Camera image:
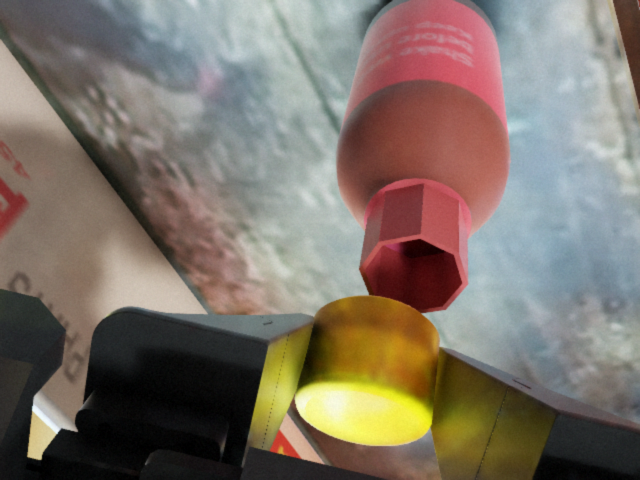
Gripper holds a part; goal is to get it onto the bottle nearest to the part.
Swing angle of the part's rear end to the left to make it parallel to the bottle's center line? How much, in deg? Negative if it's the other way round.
-3

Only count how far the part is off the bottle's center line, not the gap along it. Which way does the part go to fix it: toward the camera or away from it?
Toward the camera, 12.5 mm.

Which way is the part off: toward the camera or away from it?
Away from the camera, 12.5 mm.

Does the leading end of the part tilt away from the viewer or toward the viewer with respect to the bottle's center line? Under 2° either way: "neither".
Toward

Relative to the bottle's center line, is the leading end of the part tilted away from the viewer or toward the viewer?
Toward

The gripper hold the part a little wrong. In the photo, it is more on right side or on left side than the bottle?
Left side

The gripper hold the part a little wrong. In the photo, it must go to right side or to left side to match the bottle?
Right side
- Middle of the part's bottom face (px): (376, 328)
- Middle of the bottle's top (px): (413, 276)
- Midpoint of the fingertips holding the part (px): (376, 345)
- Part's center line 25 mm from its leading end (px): (362, 413)
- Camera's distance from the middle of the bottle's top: 18.9 cm
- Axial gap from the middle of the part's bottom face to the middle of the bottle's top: 8.0 mm
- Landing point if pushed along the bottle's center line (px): (378, 307)
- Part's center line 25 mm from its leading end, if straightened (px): (367, 402)
